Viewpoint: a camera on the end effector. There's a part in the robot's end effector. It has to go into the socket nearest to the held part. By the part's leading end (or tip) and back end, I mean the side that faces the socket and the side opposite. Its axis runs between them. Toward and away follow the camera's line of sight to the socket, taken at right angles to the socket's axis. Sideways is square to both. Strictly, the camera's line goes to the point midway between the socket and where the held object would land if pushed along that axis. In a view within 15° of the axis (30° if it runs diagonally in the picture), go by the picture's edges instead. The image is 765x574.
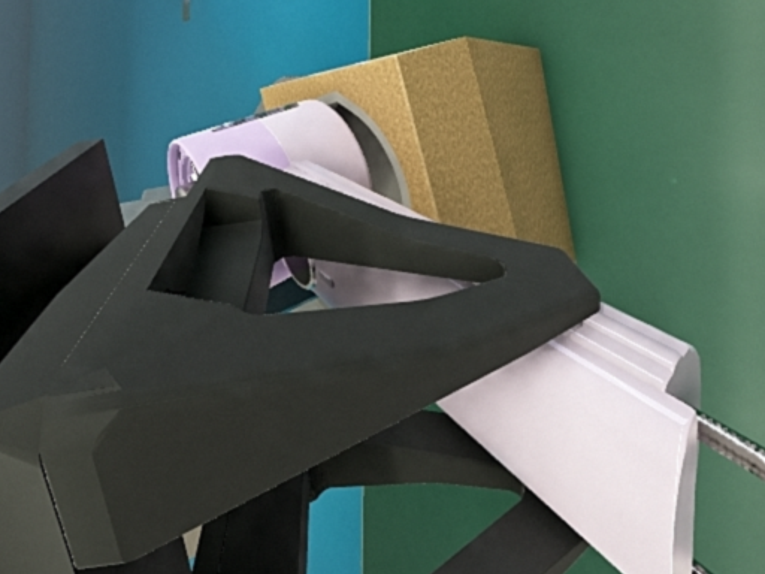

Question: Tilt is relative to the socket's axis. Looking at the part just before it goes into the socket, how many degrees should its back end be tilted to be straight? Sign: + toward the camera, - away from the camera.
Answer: +2.1°
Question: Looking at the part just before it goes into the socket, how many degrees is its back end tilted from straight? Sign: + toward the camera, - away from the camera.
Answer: -2.1°
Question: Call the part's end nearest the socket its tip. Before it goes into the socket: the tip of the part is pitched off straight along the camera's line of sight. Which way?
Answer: Toward the lens
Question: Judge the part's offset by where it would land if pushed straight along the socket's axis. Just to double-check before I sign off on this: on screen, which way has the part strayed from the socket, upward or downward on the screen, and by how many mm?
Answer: Upward, 8.2 mm
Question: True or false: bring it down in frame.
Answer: True
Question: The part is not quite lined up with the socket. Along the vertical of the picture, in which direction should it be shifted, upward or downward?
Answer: Downward
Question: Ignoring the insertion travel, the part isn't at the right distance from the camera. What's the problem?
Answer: It's too far from the camera.
